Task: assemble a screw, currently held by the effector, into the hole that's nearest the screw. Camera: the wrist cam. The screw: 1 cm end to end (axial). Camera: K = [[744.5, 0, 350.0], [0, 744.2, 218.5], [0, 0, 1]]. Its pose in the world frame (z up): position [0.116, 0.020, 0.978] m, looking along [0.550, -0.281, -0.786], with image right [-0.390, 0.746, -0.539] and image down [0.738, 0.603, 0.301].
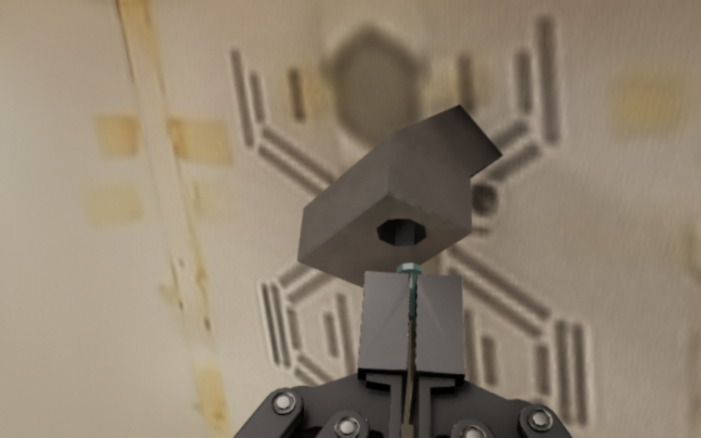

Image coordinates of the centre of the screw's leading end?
(409, 266)
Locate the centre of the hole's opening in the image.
(401, 232)
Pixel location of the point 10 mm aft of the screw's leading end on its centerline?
(411, 318)
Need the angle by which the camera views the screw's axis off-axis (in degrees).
64 degrees
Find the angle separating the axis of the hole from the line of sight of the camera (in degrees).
56 degrees
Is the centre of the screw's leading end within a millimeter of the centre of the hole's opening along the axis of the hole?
No
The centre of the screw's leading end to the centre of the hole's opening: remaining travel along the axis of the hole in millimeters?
7.2 mm
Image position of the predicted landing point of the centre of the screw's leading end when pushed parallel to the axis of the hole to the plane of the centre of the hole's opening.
(410, 233)
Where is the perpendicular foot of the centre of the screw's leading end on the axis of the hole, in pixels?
(400, 265)
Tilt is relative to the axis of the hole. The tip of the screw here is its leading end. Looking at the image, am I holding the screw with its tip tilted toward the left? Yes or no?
Yes
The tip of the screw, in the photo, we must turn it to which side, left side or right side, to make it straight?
right
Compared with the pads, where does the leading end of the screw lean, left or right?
Left
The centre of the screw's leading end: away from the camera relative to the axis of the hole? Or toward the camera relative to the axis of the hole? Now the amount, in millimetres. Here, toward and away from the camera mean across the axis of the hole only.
Away, 0.2 mm
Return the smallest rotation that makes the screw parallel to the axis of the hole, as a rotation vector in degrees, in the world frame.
[5, -3, 0]
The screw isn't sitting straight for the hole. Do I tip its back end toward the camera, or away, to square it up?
Toward
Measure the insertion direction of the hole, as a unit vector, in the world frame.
[-0.32, -0.60, -0.73]
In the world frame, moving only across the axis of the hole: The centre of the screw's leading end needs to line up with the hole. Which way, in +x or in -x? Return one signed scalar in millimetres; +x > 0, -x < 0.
0.5
